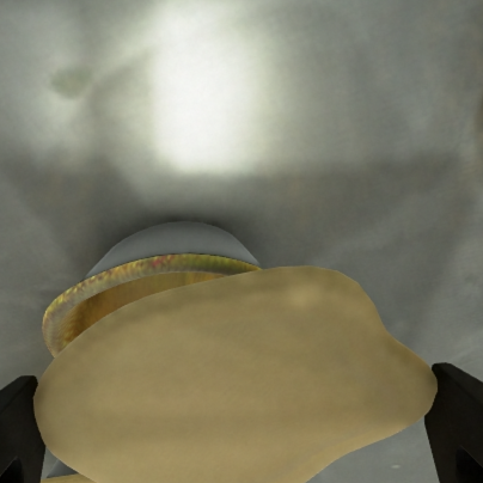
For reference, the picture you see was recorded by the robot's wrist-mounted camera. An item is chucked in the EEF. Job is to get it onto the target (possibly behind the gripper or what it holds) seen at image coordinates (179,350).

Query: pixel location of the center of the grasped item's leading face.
(239, 381)
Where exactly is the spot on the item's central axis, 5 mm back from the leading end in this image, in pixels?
(241, 406)
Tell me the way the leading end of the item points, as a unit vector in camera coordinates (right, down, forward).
[0.00, -0.72, 0.70]
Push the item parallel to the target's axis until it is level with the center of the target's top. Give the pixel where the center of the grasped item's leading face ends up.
(236, 333)
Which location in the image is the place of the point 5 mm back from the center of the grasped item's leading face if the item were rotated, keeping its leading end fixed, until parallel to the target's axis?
(241, 406)
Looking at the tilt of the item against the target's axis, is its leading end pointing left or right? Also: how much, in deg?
right, 1°
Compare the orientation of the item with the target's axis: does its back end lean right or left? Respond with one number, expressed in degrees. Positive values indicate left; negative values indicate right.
+1
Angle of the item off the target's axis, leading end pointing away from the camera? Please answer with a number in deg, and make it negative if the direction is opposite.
+1
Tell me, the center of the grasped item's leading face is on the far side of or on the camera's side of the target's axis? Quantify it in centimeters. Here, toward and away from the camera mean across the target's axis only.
camera's side, 0.51 cm
